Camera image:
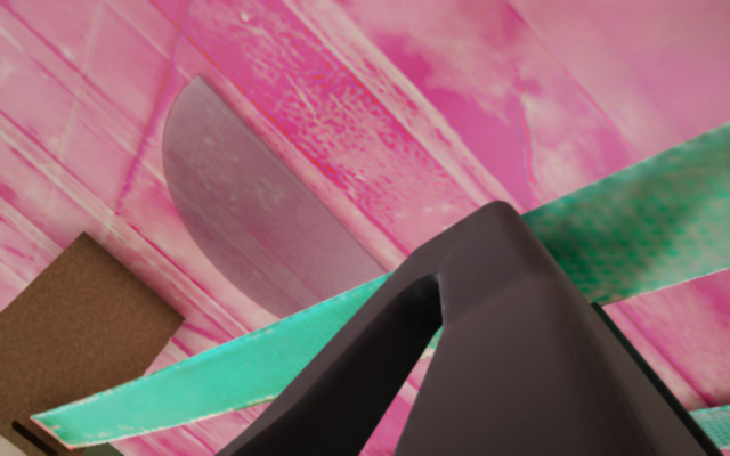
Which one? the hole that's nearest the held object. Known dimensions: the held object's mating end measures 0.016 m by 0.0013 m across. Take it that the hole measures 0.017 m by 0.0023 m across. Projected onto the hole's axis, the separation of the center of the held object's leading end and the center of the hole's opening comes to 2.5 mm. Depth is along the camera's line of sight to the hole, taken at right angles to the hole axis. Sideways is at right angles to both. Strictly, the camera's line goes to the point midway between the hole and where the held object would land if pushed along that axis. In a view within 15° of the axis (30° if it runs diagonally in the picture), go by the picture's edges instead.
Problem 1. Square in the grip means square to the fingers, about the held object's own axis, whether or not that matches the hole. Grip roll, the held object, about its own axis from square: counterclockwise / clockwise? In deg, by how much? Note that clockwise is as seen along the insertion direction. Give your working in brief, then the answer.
Across its leading end, its midline runs from (31, 417) to (70, 448)
Square in the fingers, that would run from (31, 417) to (70, 448)
So it's rolled about 0°
So: 0°
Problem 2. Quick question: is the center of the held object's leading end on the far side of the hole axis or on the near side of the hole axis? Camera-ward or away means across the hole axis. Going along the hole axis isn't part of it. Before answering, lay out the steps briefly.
Leading end at (51, 433), hole at (35, 440)
Gap along the axis ≈ 2.5 mm
Pushed straight in, it lands at (48, 434)
Its miss has a component of 14.1 px to the far side
Scale that way ≈ 3.65 px/mm
Offset = 14.1 / 3.65 = 3.9 mm
So: Far side
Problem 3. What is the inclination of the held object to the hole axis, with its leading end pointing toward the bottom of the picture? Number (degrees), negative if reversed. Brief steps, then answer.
Leading end at (51, 433)
50 mm back along its center line: (117, 407)
If it were straight, that would be at (115, 393)
The difference has a component of 13.3 px toward the bottom of the picture
At about 4.08 px/mm, that's 13.3 / 4.08 = 3.3 mm
Its back end leans asin(3.3 / 50) = 4° that way, so its leading end points toward the top of the picture
So: -4
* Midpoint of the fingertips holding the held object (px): (507, 278)
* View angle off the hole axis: 18°
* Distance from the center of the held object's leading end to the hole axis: 3.9 mm
